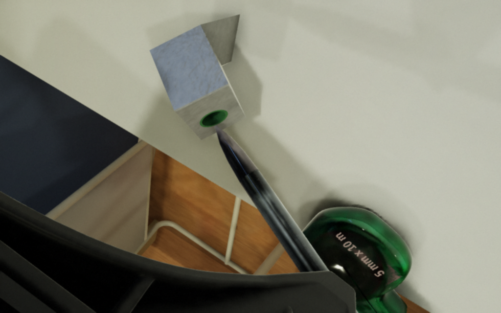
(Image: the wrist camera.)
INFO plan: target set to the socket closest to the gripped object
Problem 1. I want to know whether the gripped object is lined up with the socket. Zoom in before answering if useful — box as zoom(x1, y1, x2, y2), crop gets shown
zoom(150, 40, 290, 180)
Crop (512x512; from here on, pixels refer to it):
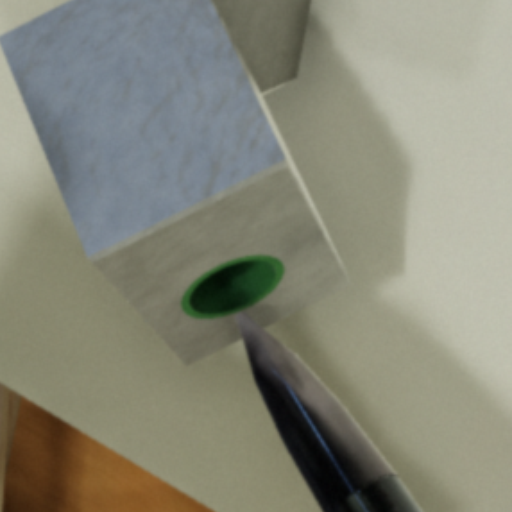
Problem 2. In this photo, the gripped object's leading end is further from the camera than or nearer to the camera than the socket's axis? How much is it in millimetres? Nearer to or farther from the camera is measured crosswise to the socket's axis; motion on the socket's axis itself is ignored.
3.7 mm nearer
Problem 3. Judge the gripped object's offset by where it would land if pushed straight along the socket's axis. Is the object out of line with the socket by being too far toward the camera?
Yes
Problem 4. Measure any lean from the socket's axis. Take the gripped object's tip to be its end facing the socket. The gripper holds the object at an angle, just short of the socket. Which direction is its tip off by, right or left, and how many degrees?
Left, 9 degrees
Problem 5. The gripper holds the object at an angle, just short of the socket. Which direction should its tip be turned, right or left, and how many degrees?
Right, 9 degrees
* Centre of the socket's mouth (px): [233, 287]
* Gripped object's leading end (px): [240, 315]
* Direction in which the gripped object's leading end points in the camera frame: [-0.54, -0.77, 0.34]
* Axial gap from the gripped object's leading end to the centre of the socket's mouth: 5.4 mm
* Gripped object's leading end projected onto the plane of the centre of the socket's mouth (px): [222, 276]
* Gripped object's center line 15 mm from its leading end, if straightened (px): [290, 428]
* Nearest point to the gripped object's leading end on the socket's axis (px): [250, 326]
